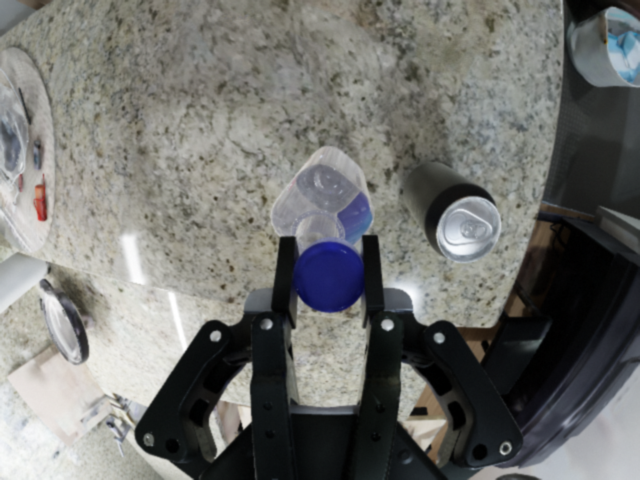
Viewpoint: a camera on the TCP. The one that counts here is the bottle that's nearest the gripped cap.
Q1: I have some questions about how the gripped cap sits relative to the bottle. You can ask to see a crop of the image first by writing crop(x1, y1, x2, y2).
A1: crop(250, 160, 410, 320)
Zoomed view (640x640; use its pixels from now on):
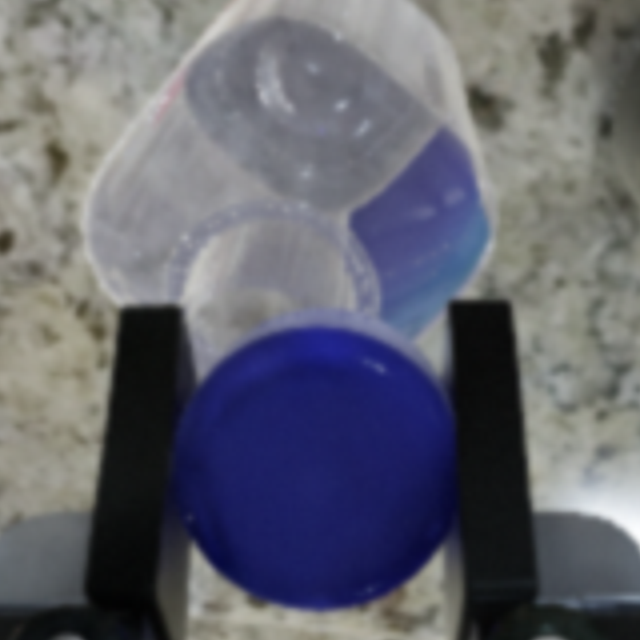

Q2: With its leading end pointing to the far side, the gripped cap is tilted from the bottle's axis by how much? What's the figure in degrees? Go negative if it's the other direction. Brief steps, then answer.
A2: If it were straight, the gripped cap would be seen about 31° from end-on
It's seen about 11° from end-on
Its tail end leans 31 - 11 = 20° to the near side, so its leading end points to the far side
=> 20

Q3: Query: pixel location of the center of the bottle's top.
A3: (255, 362)

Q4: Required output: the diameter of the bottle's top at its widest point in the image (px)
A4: 188

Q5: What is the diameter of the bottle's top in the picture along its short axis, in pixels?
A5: 166

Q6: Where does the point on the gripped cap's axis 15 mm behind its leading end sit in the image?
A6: (318, 463)

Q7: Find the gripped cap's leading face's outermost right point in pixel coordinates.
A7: (451, 458)

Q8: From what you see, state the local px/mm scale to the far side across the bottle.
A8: 6.6

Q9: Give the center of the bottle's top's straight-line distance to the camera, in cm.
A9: 15.7 cm

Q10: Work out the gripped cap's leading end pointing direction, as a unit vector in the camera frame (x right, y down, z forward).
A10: [0.07, -0.09, 0.99]

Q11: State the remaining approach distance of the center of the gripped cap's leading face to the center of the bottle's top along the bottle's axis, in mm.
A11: 18.4 mm

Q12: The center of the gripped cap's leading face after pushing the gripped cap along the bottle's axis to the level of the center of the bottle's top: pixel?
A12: (330, 367)

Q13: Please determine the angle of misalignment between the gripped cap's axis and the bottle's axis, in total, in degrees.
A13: 19
